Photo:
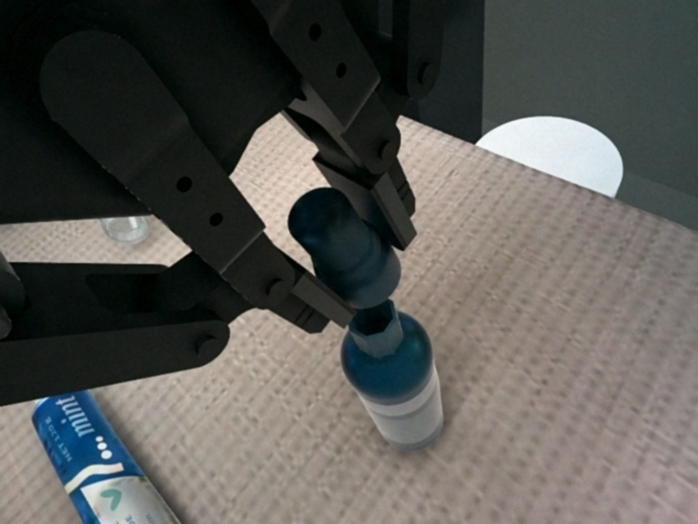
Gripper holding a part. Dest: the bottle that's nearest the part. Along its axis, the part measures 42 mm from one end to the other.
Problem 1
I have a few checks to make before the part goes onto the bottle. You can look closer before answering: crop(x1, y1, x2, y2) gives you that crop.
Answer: crop(210, 130, 450, 370)
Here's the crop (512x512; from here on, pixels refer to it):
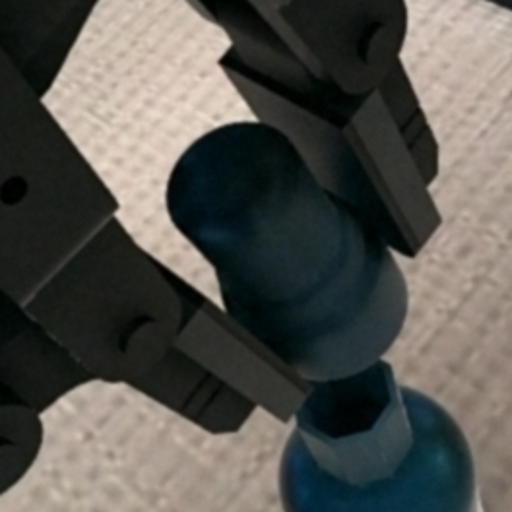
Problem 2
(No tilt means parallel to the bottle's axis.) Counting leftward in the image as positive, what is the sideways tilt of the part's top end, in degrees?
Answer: 11°
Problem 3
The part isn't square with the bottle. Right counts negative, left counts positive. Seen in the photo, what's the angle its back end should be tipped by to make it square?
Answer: -11°
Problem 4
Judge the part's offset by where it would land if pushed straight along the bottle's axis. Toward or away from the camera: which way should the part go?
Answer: Toward the camera
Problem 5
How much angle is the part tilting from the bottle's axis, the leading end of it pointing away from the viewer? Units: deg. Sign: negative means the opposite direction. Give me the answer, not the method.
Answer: +6
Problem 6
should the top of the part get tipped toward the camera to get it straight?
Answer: no
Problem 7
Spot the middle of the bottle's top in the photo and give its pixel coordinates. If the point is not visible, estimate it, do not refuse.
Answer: (344, 395)
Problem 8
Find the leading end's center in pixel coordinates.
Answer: (333, 310)
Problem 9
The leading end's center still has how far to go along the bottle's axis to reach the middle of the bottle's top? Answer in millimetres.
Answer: 18 mm
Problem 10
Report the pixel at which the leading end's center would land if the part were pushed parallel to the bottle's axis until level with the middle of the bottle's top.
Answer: (352, 364)
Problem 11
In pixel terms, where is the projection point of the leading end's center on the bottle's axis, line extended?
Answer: (324, 342)
